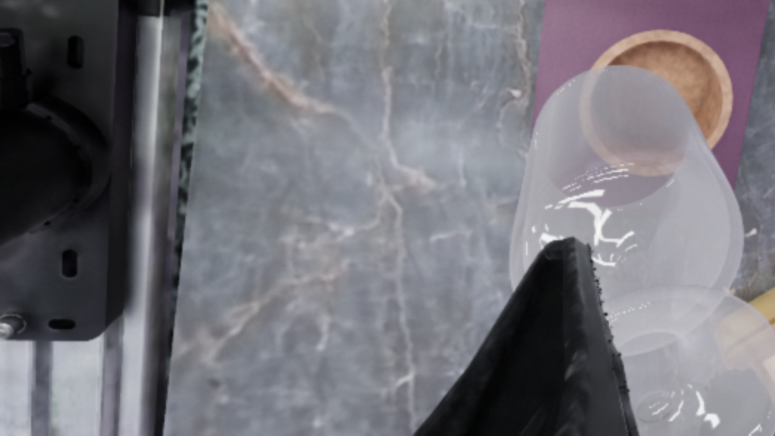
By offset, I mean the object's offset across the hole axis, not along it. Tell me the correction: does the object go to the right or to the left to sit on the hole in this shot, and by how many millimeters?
To the right, 23.3 millimeters
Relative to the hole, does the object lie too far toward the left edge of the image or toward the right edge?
It lies too far toward the left edge.
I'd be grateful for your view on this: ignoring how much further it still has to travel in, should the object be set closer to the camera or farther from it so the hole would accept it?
farther
